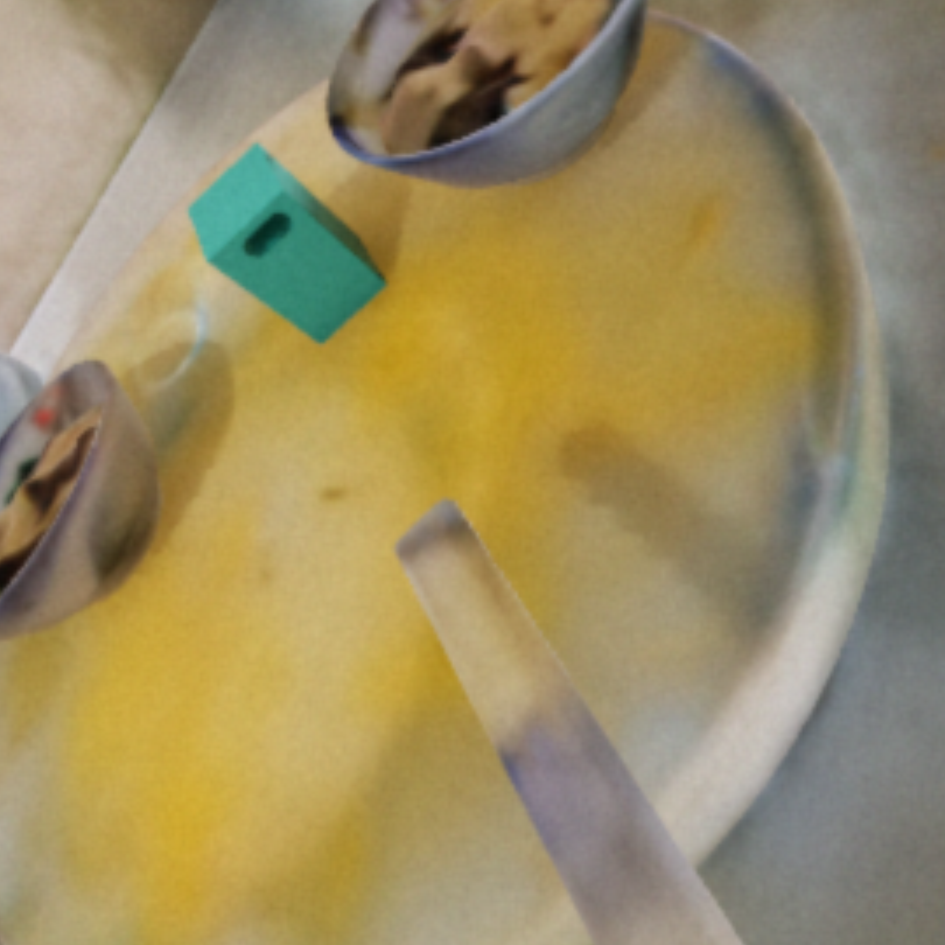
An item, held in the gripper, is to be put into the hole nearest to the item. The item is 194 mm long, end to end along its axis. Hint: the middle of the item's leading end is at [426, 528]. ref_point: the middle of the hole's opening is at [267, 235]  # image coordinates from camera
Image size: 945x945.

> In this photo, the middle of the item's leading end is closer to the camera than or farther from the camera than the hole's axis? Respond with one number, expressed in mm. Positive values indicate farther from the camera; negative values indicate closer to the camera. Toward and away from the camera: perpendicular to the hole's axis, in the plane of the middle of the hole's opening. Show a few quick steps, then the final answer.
Leading end at [426, 528], hole at [267, 235]
Gap along the axis ≈ 156.6 mm
Pushed straight in, it lands at [265, 207]
Its miss has a component of 26.9 px closer to the camera
Scale that way ≈ 2.6 px/mm
Offset = 26.9 / 2.6 = 10.3 mm
Answer: -10.3
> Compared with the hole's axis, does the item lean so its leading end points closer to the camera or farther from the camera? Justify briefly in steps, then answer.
Leading end at [426, 528]
50 mm back along its center line: [524, 699]
If it were straight, that would be at [524, 724]
The difference has a component of 18.1 px closer to the camera
At about 2.26 px/mm, that's 18.1 / 2.26 = 8.0 mm
Its tail end leans asin(8.0 / 50) = 9° that way, so its leading end points farther from the camera
Answer: Farther
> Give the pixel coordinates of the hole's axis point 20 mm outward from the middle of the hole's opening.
[281, 263]
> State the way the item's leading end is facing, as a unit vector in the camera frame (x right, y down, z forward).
[-0.44, -0.50, 0.75]
